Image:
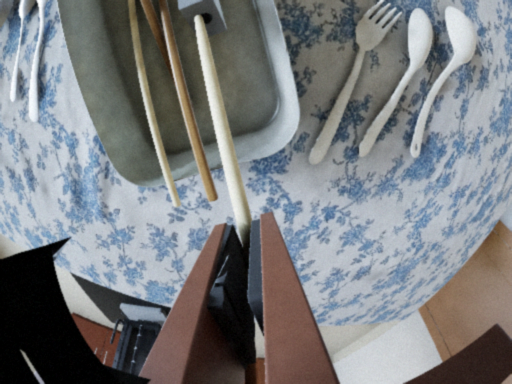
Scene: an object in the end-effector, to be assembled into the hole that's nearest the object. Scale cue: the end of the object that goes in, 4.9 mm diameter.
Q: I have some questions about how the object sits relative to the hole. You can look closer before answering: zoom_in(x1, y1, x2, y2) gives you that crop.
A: zoom_in(150, 0, 250, 100)
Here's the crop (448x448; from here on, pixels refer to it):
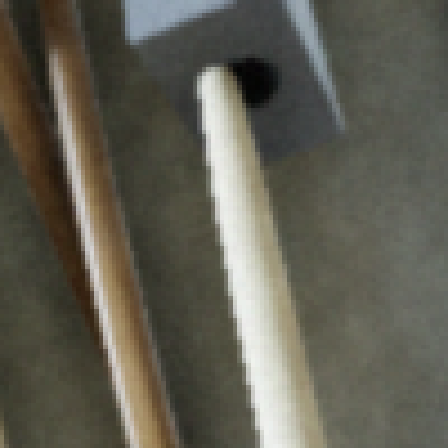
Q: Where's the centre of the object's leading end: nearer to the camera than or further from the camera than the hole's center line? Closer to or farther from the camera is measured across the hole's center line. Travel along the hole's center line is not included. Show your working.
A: Leading end at x=216, y=76, hole at x=245, y=84
Gap along the axis ≈ 1.0 mm
Pushed straight in, it lands at x=215, y=70
Its miss has a component of 20.1 px nearer to the camera
Scale that way ≈ 6.28 px/mm
Offset = 20.1 / 6.28 = 3.2 mm
Answer: nearer
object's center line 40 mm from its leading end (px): x=274, y=358
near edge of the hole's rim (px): x=240, y=59
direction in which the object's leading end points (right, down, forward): [-0.24, -0.97, 0.04]
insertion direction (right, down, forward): [-0.24, -0.97, 0.04]
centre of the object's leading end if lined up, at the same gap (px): x=246, y=90
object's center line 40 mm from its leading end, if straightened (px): x=272, y=359
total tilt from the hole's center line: 0 degrees
